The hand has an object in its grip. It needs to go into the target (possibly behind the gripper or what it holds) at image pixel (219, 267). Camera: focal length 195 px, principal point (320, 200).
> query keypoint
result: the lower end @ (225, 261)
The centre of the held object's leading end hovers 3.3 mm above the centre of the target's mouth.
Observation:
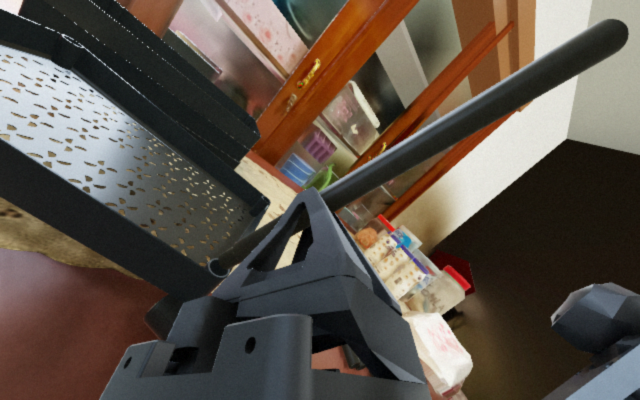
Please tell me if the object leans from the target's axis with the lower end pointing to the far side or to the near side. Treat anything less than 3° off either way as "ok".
Far side
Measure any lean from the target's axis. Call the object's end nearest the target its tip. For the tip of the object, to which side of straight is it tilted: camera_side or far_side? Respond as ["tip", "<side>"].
["tip", "far_side"]
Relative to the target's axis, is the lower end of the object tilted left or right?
Left
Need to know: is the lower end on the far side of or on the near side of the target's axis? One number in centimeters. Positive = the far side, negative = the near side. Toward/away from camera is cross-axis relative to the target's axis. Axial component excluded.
0.5
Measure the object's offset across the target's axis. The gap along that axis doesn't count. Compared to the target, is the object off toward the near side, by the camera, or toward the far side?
Toward the far side, 5 mm.
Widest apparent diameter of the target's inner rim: 19 px
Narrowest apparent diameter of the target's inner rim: 14 px
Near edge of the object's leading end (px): (220, 266)
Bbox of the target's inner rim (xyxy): [210, 260, 227, 275]
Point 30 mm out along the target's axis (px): (243, 241)
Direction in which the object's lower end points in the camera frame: [-0.83, 0.50, 0.25]
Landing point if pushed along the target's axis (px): (223, 264)
